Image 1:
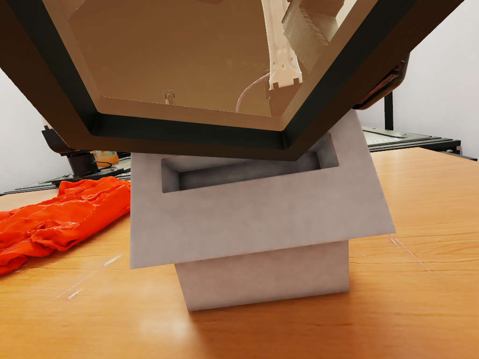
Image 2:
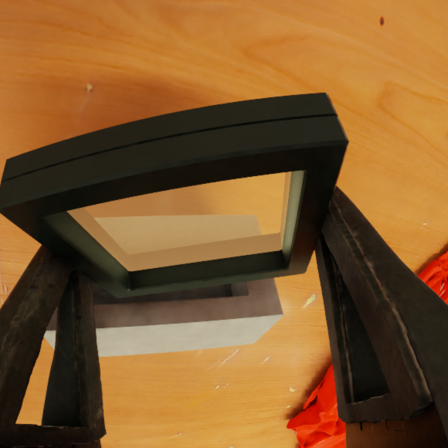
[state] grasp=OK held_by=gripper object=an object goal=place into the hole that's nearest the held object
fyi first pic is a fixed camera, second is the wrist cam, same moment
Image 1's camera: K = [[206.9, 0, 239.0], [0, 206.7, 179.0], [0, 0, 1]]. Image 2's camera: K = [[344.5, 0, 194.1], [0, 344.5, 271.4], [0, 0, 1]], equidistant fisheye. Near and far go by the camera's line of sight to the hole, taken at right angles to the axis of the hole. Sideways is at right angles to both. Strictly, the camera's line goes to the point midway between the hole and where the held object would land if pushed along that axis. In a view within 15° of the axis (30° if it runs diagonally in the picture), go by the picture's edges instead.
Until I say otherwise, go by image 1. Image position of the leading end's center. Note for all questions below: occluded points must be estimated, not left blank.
(198, 139)
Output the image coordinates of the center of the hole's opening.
(246, 162)
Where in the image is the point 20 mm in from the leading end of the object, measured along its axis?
(205, 93)
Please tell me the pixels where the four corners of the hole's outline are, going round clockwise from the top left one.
(160, 158), (329, 131), (339, 166), (162, 193)
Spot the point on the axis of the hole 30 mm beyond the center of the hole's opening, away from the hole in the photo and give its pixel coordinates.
(240, 124)
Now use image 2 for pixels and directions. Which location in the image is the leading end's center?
(207, 269)
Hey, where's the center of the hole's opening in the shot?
(162, 283)
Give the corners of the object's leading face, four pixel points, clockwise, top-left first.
(116, 265), (299, 239), (306, 273), (116, 298)
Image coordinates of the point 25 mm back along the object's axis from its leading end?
(194, 240)
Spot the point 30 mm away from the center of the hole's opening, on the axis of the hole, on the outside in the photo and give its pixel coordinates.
(169, 243)
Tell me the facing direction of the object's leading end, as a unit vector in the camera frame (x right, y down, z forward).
[0.18, 0.33, 0.93]
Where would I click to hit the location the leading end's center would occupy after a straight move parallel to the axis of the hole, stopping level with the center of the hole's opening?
(198, 290)
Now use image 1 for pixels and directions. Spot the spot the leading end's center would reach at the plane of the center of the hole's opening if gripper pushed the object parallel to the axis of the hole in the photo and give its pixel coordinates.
(210, 158)
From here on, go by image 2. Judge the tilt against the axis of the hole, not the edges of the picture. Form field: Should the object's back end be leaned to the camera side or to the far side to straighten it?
The back end should be leaned 14° to the far side.
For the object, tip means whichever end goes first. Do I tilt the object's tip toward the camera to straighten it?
Yes.
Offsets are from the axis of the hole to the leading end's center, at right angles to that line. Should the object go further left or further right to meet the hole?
left
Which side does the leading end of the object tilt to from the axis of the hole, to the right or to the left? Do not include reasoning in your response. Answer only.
right
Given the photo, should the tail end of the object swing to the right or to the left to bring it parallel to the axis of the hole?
right
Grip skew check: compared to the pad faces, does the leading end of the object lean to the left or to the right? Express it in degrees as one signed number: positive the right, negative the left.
0
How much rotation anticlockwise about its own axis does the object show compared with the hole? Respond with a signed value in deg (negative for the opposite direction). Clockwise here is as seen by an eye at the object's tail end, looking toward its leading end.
-4
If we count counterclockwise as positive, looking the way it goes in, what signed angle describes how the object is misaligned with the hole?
-4°
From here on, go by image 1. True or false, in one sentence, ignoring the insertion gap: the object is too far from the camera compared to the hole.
True, it is too far from the camera.
